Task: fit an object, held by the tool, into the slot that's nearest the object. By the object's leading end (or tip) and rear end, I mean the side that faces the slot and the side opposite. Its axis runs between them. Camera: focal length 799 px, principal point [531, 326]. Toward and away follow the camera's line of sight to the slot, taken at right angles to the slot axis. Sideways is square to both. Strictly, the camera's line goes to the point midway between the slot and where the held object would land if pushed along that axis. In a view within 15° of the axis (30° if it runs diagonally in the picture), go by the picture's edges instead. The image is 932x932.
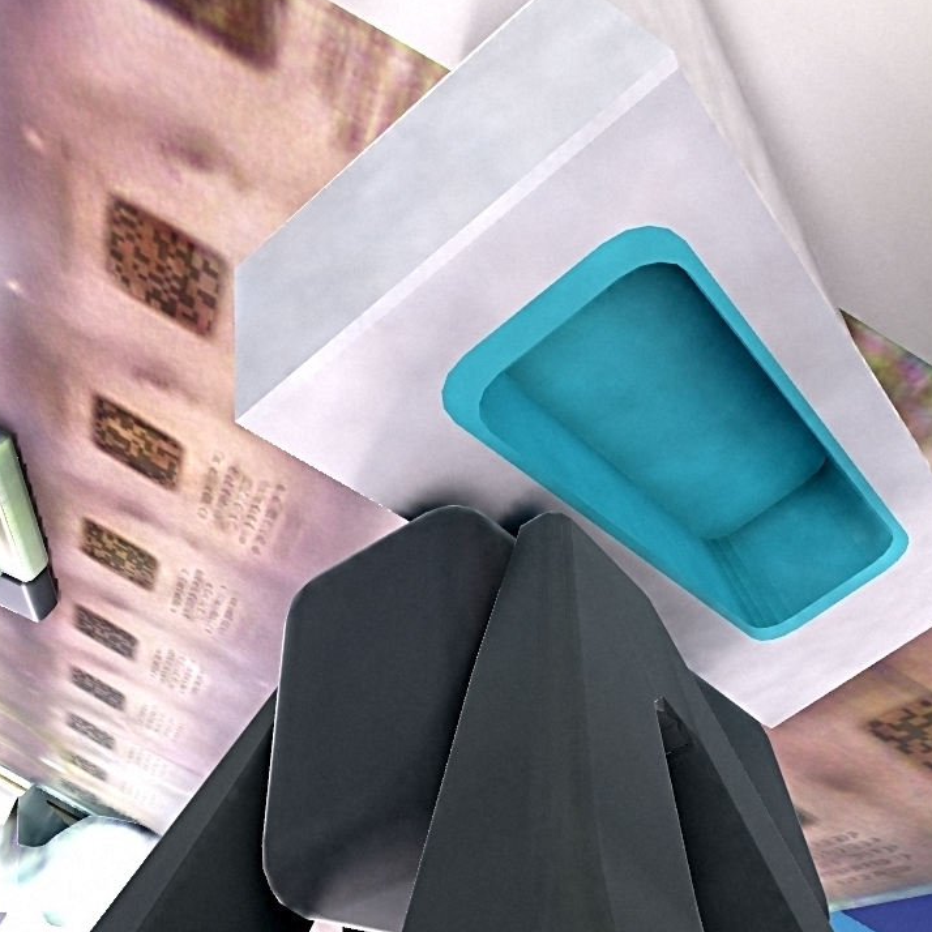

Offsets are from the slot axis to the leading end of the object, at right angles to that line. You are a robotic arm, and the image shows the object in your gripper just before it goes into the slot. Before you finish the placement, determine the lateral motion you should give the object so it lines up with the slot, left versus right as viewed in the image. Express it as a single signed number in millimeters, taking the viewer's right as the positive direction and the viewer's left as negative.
+20.8 mm
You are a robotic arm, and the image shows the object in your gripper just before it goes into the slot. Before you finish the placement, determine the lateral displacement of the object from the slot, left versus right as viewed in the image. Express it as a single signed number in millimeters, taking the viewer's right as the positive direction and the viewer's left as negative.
-20.8 mm
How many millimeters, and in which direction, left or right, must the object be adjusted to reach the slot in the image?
20.8 mm, right
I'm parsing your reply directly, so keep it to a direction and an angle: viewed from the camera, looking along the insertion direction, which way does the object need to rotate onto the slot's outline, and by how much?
counterclockwise 2.1°
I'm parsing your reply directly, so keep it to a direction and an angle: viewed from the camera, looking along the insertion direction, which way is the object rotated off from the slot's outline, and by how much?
clockwise 2.1°
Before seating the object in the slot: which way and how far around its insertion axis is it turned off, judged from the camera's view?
clockwise 2.1°
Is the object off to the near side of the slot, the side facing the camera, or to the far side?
far
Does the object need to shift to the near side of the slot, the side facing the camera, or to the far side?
near
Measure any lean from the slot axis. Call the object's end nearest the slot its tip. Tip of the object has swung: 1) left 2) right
2
